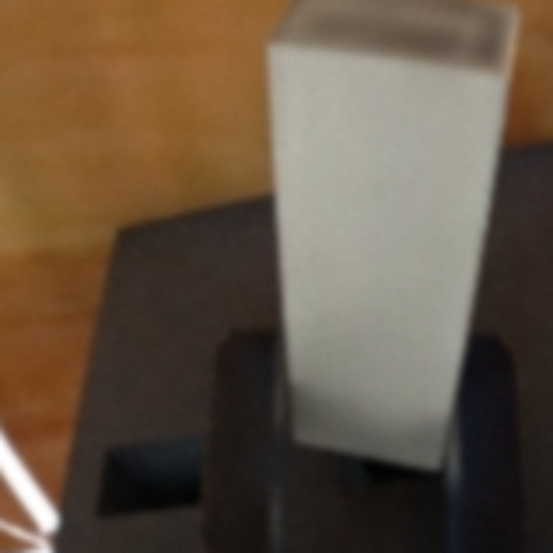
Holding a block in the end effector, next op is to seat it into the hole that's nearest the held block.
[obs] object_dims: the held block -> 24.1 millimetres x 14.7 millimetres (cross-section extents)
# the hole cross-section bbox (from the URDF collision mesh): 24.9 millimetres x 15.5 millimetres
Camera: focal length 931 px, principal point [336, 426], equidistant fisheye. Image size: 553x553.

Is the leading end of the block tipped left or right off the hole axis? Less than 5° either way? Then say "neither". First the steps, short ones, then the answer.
Leading end at [375, 419]
50 mm back along its center line: [388, 194]
If it were straight, that would be at [279, 198]
The difference has a component of 101.6 px right
At about 8.2 px/mm, that's 101.6 / 8.2 = 12.4 mm
Its back end leans asin(12.4 / 50) = 14° that way, so its leading end points left
Answer: Left
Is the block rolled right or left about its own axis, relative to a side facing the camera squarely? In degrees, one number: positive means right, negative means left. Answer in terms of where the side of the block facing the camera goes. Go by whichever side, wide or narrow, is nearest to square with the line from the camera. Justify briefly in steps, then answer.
Across its leading end, its midline runs from [304, 405] to [447, 434]
Square to the camera, that would run from [302, 415] to [448, 424]
So it's rolled about 9° left
Answer: -9
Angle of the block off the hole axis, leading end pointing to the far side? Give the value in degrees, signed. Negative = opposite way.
6
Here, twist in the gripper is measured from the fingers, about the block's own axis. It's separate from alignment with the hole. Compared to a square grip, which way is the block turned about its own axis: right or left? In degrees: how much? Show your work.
Across its leading end, its midline runs from [304, 405] to [447, 434]
Square in the fingers, that would run from [301, 420] to [448, 419]
So it's rolled about 14° left
Answer: Left, 14°
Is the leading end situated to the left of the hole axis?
Yes
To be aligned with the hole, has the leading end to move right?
Yes
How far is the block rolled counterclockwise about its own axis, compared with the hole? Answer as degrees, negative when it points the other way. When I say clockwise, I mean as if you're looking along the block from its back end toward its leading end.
-13
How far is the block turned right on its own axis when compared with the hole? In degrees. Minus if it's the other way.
-13
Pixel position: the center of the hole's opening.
[408, 439]
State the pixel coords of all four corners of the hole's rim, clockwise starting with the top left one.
[338, 413], [477, 392], [484, 468], [337, 488]
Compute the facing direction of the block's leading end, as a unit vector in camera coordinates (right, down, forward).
[0.00, 0.54, 0.84]
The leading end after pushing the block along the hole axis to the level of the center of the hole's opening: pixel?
[387, 447]
